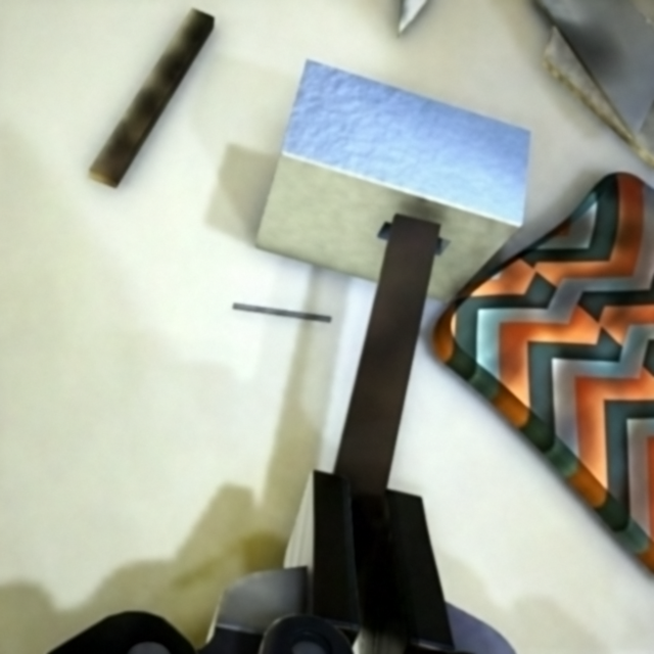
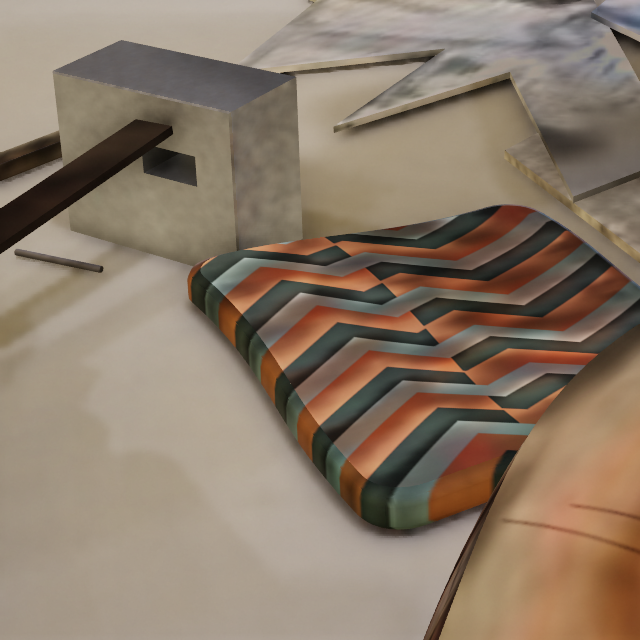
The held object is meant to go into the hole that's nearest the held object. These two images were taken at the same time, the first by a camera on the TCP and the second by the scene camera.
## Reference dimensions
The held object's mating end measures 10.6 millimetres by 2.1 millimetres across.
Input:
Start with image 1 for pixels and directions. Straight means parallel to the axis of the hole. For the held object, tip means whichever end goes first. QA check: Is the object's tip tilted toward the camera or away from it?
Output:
The tip is tilted 6° toward the camera.
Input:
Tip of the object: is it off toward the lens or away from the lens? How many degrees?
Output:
Toward the lens, 6°
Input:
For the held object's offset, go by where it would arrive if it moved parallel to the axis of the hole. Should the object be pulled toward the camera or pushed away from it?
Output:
pushed
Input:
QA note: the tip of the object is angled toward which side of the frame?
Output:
Right
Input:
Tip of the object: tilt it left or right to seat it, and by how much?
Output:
Left by 2°
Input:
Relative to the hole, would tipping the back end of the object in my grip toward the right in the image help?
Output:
Yes
